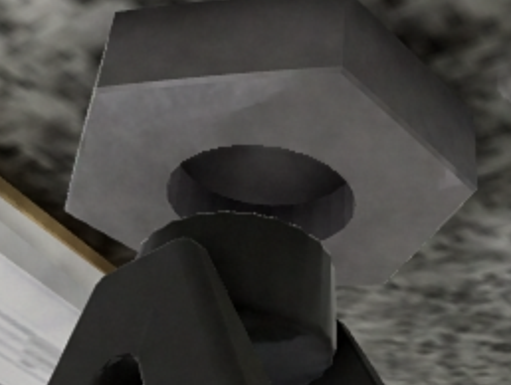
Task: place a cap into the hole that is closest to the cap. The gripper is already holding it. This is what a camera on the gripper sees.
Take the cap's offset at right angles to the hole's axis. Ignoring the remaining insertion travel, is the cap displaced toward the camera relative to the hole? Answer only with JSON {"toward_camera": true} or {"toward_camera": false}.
{"toward_camera": true}
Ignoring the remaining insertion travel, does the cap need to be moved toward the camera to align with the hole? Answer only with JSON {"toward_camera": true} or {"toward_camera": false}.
{"toward_camera": false}
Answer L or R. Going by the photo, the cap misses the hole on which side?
L
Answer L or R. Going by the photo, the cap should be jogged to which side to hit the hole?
R
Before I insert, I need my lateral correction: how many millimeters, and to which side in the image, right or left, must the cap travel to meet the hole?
2.5 mm, right
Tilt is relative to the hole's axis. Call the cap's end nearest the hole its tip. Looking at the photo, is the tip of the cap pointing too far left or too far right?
It's pointing too far left.
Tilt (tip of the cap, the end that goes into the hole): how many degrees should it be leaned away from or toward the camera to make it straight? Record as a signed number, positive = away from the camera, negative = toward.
-3°
